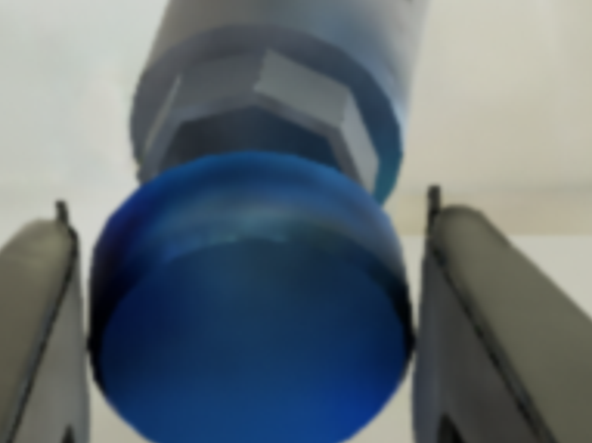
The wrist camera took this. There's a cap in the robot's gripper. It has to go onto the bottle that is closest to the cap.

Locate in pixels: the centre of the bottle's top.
(252, 190)
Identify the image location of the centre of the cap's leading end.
(246, 279)
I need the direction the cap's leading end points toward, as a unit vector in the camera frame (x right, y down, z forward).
[-0.04, -0.64, 0.76]
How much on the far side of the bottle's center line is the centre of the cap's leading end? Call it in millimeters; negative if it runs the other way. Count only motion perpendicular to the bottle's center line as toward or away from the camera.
-2
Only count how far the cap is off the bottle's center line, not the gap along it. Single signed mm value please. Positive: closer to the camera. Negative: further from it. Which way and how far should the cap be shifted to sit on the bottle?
-2
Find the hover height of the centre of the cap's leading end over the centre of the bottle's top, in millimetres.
15 mm
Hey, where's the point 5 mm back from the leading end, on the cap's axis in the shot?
(249, 319)
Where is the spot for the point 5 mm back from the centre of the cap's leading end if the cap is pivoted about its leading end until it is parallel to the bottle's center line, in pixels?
(236, 318)
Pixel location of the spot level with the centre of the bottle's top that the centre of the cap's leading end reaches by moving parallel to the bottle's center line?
(273, 176)
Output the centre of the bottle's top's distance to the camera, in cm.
19.1 cm
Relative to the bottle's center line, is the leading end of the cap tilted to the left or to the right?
Left
